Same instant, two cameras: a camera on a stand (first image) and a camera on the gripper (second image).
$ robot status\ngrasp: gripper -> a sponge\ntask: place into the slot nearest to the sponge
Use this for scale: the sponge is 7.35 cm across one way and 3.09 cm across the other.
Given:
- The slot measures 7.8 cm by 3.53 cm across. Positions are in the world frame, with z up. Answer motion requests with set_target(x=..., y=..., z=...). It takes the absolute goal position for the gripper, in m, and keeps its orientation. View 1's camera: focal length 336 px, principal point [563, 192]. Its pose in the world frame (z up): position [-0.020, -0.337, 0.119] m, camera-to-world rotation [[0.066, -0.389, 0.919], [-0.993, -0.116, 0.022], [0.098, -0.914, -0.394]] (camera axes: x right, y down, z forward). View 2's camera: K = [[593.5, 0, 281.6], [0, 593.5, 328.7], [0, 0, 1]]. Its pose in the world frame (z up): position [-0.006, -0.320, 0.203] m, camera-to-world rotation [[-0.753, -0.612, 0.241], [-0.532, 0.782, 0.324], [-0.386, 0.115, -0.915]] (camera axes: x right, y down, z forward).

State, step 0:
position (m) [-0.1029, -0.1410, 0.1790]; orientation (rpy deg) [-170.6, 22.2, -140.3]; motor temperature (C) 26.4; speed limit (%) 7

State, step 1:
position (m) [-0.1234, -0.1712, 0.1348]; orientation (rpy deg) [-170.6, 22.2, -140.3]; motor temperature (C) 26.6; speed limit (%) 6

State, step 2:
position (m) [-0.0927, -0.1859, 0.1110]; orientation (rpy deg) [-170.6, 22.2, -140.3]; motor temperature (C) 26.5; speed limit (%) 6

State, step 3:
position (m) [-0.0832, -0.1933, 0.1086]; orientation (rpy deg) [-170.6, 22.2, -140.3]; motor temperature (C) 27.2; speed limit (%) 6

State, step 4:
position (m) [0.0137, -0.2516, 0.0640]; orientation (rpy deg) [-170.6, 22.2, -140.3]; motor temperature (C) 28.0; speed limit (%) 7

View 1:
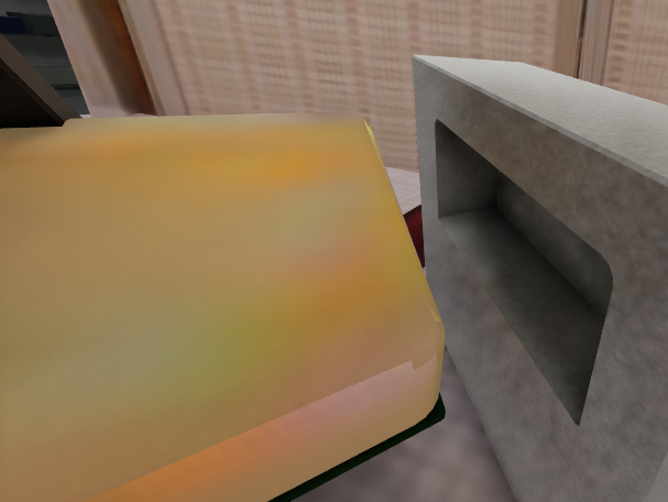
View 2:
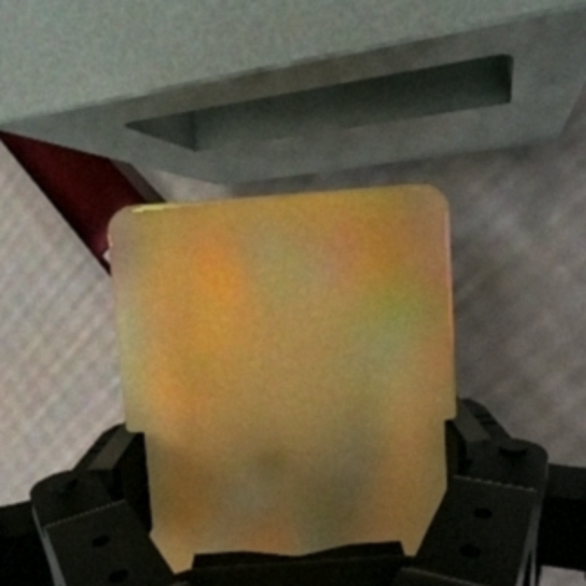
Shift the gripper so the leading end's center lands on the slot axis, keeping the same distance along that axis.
set_target(x=0.0037, y=-0.2599, z=0.0689)

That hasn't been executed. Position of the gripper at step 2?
[-0.0927, -0.1859, 0.1110]
